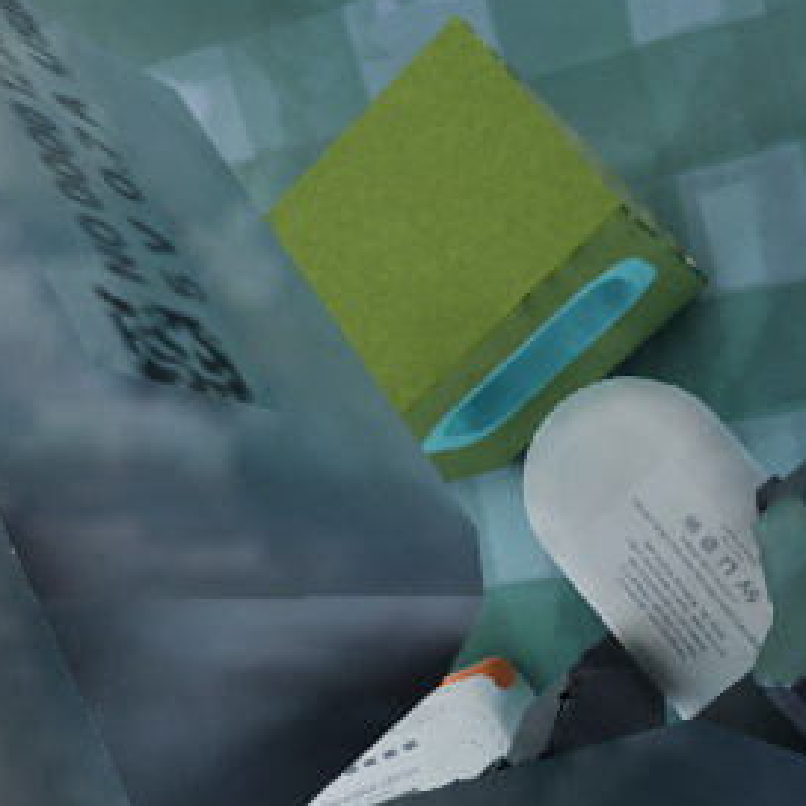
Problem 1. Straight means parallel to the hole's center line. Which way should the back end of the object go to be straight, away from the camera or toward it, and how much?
Away from the camera, 5 degrees.
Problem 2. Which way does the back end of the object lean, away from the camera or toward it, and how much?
Toward the camera, 5 degrees.
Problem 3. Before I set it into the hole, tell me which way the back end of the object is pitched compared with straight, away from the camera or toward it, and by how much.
Toward the camera by 5°
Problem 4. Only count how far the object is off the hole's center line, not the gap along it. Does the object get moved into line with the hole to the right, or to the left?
right
